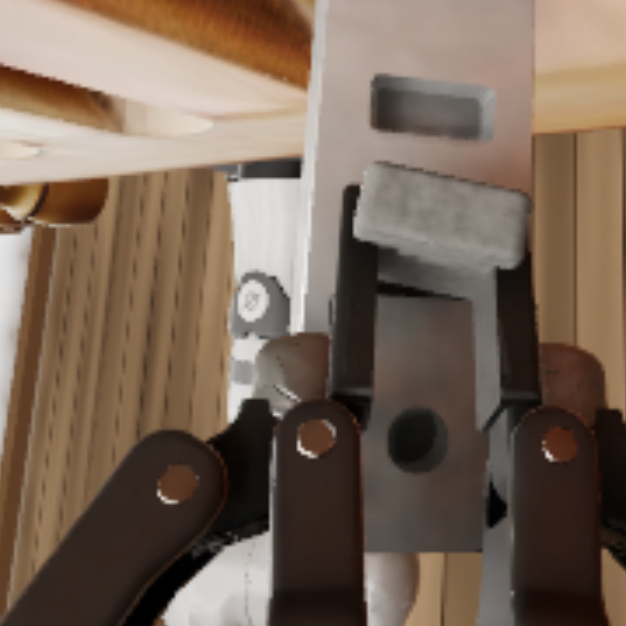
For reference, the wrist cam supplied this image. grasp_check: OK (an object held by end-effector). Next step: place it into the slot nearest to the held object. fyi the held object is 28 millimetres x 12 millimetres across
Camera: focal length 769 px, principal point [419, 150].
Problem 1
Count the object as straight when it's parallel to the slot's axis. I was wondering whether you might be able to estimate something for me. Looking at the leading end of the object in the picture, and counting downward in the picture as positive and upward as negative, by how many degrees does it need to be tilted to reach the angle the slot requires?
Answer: -8°

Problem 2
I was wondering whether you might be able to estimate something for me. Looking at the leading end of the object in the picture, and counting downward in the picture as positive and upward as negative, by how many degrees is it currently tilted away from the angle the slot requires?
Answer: +8°

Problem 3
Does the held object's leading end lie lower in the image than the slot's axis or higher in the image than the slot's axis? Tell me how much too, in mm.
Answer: 1 mm higher

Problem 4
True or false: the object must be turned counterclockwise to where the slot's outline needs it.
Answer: True

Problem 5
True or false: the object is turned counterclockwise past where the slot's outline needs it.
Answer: False

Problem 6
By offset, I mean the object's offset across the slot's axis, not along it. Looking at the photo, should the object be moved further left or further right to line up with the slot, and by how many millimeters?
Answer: Further right, 3 mm

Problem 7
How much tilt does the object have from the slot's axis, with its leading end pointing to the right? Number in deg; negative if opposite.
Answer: 7

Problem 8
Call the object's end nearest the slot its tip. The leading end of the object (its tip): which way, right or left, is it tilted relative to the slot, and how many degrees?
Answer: Right, 7°

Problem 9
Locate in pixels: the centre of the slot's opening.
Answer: [426, 266]

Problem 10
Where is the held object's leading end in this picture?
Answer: [421, 261]

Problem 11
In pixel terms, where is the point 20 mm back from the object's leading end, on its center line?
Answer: [431, 239]

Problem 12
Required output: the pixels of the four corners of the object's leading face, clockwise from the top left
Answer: [364, 221], [489, 248], [480, 303], [352, 275]

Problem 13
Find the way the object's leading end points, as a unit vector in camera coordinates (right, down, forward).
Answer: [-0.09, 0.34, 0.94]

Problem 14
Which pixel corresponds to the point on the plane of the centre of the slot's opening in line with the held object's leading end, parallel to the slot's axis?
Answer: [414, 263]
